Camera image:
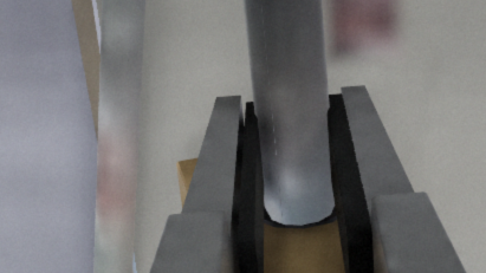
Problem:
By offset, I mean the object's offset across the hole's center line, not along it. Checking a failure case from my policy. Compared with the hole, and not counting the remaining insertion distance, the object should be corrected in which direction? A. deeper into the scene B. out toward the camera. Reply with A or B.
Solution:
A
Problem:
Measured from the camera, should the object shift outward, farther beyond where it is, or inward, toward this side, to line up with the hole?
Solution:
Outward
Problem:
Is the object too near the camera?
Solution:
Yes
